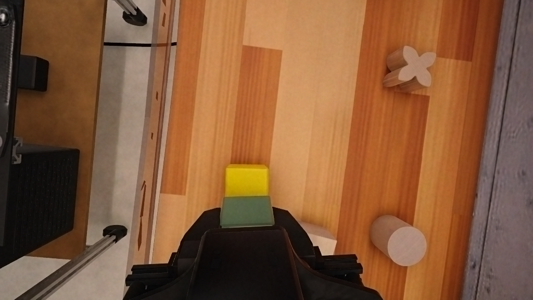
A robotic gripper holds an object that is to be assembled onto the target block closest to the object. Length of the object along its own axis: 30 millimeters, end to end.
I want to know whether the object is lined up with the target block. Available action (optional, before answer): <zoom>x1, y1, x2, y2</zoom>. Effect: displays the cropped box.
<zoom>170, 120, 300, 250</zoom>
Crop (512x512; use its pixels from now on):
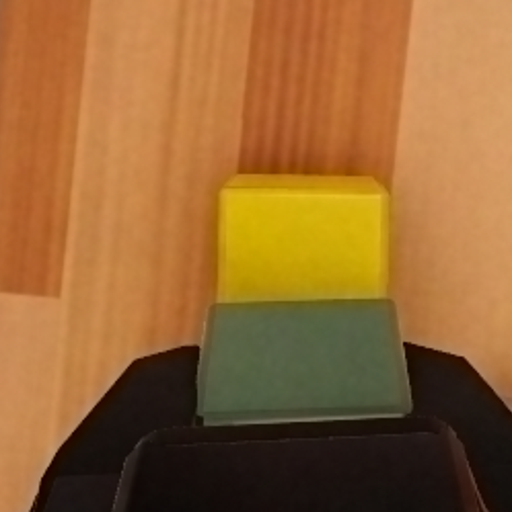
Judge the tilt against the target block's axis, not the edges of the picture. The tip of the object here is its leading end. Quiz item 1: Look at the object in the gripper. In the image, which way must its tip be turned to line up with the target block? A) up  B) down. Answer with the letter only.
B
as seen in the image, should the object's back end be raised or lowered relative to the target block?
it should be raised.
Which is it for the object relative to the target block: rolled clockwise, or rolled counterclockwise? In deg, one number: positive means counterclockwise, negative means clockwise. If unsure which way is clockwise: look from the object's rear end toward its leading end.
+2
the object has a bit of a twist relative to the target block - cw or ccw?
ccw
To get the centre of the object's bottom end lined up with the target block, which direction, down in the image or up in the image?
up
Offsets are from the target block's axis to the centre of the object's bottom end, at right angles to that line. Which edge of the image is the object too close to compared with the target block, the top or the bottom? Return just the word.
bottom
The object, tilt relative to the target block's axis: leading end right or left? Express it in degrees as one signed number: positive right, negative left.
-1
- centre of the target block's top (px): (302, 272)
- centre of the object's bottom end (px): (303, 375)
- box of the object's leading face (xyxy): [206, 293, 396, 453]
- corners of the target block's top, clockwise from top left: (217, 186), (390, 189), (386, 356), (214, 354)
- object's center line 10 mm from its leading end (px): (304, 416)
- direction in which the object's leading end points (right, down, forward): [-0.07, -0.38, 0.92]
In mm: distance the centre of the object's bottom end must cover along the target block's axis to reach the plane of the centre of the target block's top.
Hard to tell from nearly end-on: roughly 15 to 35 mm. A look from the side would settle it.
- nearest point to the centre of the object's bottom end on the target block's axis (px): (302, 293)
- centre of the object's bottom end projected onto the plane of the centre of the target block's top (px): (304, 346)
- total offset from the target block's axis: 12.7 mm
